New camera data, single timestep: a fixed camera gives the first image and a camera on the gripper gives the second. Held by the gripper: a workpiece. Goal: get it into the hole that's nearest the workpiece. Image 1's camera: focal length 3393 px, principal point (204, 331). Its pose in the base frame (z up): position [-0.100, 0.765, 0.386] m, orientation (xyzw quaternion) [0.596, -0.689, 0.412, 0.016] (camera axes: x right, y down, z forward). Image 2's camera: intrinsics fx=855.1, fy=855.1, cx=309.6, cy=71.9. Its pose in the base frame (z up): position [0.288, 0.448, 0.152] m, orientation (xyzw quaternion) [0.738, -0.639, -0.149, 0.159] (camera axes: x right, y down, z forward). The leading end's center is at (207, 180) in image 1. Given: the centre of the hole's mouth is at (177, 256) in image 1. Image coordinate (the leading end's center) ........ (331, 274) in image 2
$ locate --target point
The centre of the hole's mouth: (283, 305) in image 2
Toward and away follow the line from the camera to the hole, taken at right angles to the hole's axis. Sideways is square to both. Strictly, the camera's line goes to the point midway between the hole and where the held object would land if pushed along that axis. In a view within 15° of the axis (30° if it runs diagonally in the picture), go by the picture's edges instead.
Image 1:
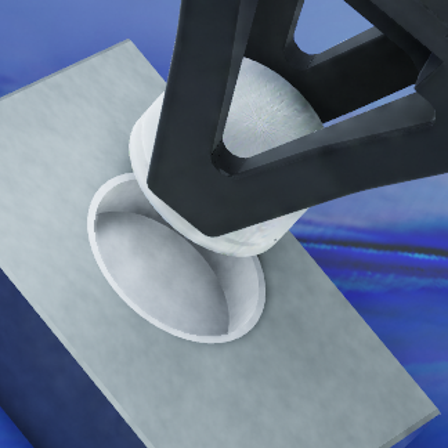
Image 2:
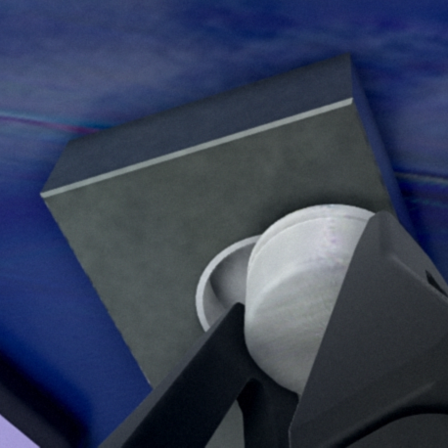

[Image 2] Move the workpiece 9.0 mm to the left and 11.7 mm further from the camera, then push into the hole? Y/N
Yes. It's already straight, so go ahead.
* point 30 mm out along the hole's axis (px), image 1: (273, 150)
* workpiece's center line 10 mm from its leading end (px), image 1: (240, 145)
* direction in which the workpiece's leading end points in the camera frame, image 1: [-0.54, 0.55, 0.64]
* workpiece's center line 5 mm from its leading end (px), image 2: (332, 292)
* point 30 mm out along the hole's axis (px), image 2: (274, 427)
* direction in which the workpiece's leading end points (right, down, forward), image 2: [-0.01, -0.43, 0.90]
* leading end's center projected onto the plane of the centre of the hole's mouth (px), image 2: (331, 257)
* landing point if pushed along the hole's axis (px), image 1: (192, 197)
